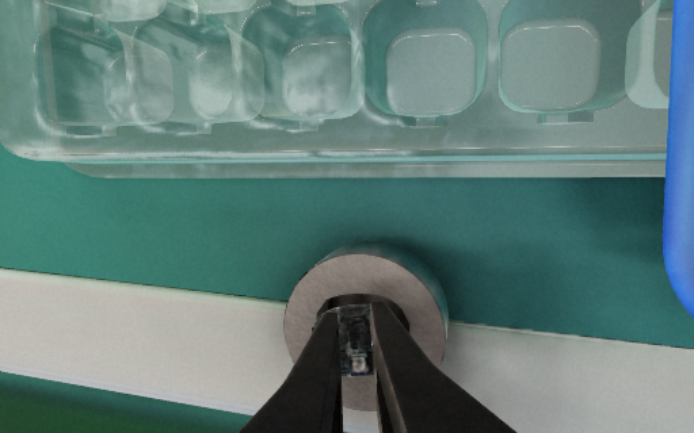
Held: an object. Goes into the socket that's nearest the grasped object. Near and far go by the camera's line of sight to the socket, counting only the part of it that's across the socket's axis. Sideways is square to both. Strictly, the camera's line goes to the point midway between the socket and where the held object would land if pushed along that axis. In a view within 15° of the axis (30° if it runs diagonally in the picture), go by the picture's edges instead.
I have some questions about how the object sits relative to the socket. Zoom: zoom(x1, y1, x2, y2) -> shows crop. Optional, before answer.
zoom(270, 230, 460, 420)
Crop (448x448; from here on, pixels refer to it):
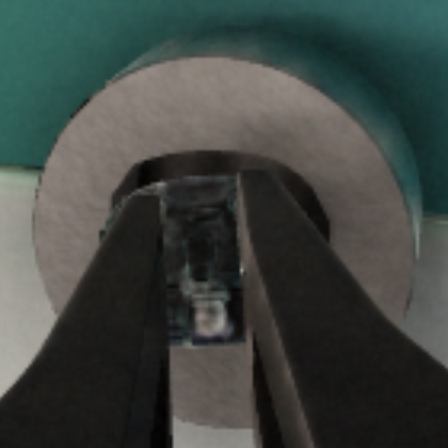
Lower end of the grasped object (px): (205, 261)
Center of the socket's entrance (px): (216, 246)
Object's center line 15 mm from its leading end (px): (210, 335)
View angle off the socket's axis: 24°
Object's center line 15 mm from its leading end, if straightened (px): (173, 317)
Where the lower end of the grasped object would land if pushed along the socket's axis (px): (212, 247)

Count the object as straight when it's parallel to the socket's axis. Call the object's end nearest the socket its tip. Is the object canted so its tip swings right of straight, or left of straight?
Left

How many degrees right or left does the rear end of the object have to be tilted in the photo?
16° left.

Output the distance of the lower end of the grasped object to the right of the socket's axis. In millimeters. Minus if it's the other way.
0
